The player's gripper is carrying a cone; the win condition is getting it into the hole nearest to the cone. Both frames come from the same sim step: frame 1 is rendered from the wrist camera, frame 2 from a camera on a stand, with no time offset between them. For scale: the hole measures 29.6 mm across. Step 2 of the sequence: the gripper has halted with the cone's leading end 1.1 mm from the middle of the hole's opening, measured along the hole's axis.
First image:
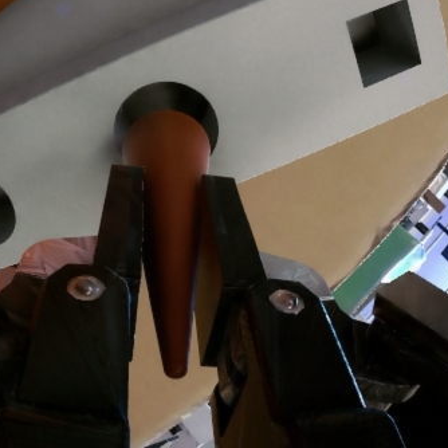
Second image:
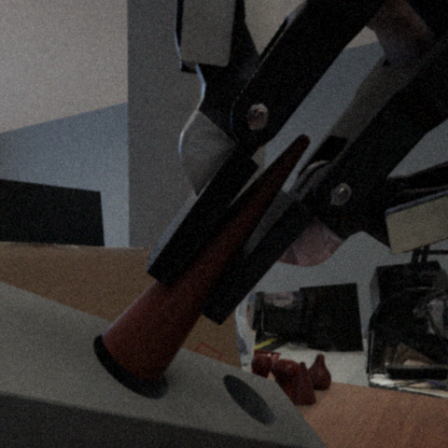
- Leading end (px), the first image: (166, 151)
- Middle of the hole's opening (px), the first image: (166, 132)
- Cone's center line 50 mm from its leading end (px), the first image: (171, 262)
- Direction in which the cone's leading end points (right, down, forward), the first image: [-0.05, -0.35, 0.93]
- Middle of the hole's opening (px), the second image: (132, 365)
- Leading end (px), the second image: (133, 354)
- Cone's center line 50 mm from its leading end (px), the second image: (235, 226)
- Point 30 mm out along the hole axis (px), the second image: (189, 293)
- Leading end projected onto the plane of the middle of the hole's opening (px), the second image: (131, 357)
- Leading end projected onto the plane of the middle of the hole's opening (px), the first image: (166, 149)
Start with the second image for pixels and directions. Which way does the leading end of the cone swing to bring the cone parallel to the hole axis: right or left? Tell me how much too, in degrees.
0 degrees
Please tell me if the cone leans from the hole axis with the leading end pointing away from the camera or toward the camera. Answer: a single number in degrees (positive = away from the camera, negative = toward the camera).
1
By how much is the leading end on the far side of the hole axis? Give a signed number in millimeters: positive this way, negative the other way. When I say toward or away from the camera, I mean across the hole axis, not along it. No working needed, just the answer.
5
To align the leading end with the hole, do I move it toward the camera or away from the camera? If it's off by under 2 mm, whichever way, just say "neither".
Toward
